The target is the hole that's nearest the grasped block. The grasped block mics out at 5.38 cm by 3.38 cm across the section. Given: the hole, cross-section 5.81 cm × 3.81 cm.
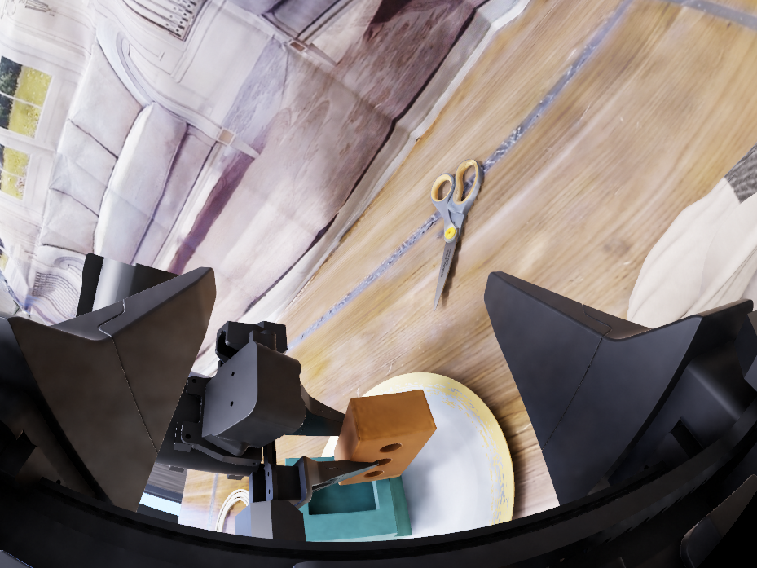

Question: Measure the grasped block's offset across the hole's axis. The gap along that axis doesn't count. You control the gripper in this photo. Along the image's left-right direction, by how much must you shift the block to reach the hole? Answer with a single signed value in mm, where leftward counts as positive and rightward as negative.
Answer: +13 mm
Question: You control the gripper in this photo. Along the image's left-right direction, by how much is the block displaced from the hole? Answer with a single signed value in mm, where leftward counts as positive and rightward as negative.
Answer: -13 mm
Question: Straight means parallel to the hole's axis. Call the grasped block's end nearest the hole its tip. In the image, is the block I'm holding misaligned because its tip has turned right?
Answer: No
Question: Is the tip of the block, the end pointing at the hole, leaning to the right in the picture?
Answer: No
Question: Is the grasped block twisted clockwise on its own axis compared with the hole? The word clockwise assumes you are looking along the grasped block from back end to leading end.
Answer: No
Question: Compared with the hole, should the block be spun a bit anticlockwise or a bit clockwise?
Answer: clockwise
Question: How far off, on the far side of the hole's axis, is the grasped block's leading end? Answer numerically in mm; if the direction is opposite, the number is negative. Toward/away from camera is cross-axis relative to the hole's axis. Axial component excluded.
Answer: 31
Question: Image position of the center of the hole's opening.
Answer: (342, 492)
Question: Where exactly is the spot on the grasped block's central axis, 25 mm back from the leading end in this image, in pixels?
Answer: (372, 454)
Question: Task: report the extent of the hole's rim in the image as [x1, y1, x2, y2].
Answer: [306, 470, 379, 515]
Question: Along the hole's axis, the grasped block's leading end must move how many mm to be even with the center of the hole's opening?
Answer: Unclear at this size: roughly 0 to 27 mm. A closer look would settle it.
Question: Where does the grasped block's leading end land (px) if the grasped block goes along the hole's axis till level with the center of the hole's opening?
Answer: (365, 466)
